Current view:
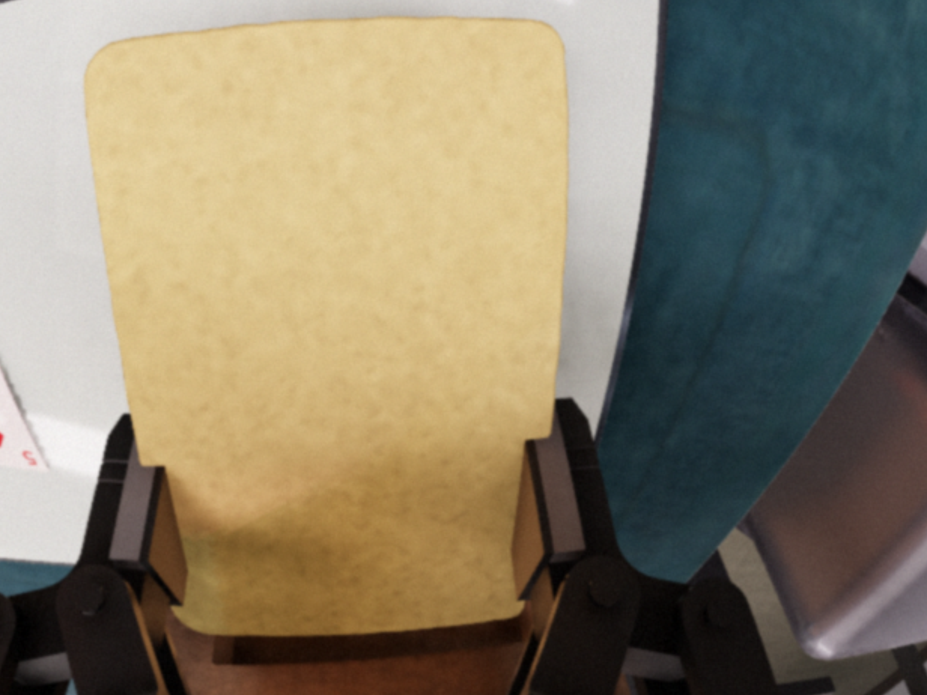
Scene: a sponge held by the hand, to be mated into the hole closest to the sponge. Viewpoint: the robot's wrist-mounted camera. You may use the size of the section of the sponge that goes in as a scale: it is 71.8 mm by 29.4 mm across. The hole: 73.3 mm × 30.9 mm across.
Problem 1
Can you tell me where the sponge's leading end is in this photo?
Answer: (353, 586)
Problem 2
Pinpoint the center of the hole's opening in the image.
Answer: (379, 597)
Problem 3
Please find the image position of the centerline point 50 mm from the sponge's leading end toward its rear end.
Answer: (347, 384)
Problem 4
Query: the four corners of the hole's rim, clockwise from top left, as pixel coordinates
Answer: (221, 551), (523, 527), (553, 636), (211, 665)
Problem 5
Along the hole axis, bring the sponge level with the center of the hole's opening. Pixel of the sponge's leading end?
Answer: (353, 598)
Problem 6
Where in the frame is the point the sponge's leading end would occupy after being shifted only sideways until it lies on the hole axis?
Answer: (379, 585)
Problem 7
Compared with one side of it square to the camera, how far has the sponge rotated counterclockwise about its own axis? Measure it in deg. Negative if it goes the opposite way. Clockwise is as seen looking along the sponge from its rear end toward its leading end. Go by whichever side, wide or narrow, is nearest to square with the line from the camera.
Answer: 1
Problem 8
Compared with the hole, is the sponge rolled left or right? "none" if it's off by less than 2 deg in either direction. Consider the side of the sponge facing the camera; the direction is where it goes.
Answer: none
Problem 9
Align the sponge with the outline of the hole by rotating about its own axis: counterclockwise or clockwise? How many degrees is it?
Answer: counterclockwise, 1 deg
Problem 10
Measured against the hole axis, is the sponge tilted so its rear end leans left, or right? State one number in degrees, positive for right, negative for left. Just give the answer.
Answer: 1
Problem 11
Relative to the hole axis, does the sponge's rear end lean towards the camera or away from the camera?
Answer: away
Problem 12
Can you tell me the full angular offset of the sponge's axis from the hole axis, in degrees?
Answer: 12 deg
